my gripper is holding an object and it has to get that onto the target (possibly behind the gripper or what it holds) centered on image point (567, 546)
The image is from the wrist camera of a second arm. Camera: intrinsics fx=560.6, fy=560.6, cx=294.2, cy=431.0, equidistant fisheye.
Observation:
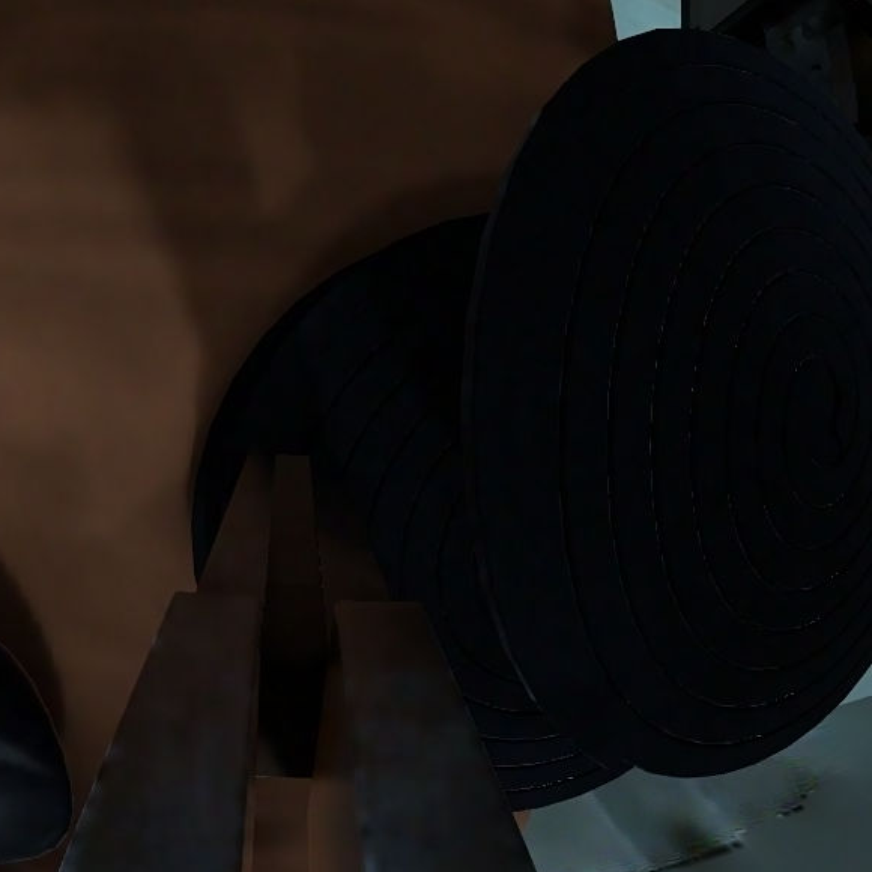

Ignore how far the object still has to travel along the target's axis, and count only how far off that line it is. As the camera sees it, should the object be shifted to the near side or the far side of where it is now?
the near side
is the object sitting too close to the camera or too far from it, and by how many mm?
too far from the camera, 24.7 mm
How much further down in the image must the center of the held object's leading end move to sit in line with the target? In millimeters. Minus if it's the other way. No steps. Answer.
28.2
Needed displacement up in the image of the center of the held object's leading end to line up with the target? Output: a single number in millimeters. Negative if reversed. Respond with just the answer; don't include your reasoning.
-28.2
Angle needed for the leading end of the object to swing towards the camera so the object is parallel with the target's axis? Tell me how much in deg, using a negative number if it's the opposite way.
-1
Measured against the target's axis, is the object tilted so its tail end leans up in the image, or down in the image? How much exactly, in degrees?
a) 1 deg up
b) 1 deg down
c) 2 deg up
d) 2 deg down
d
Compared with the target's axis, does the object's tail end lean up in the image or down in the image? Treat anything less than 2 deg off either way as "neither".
neither
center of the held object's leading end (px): (805, 412)
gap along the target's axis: 28.2 mm
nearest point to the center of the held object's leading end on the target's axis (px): (663, 592)
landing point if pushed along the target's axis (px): (695, 411)
